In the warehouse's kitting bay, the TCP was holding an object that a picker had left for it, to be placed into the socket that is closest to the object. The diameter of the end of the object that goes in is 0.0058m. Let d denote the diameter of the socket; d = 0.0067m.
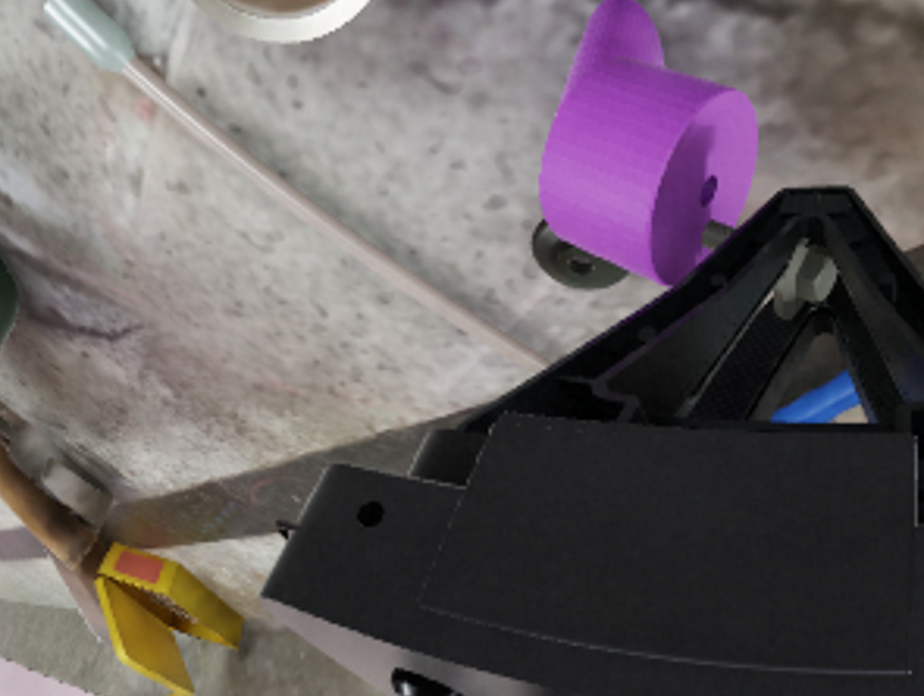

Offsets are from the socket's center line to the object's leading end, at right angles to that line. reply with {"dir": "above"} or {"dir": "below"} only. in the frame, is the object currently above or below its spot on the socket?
{"dir": "below"}
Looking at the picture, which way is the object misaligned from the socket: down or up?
Down
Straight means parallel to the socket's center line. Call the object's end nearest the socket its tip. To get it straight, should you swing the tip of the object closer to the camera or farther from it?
closer
